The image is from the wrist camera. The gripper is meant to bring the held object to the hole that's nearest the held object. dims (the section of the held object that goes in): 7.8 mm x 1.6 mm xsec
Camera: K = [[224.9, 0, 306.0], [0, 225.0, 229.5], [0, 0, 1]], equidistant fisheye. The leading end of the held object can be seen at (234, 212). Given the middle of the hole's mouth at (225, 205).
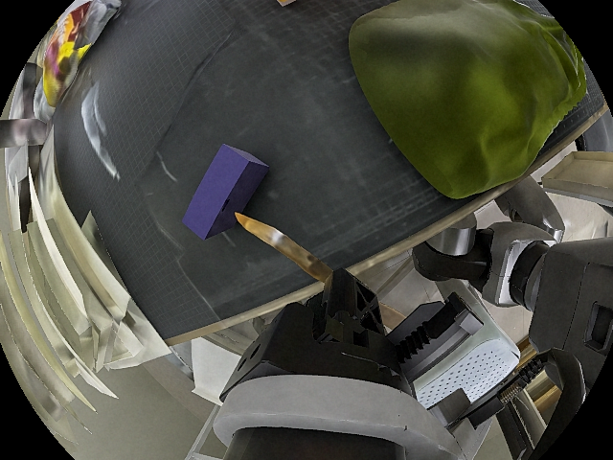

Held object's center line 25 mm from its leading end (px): (264, 234)
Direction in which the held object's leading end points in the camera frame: [-0.81, -0.58, -0.04]
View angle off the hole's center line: 71°
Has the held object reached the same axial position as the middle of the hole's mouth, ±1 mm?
No
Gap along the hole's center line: 8.9 mm
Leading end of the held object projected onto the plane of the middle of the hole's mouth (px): (224, 205)
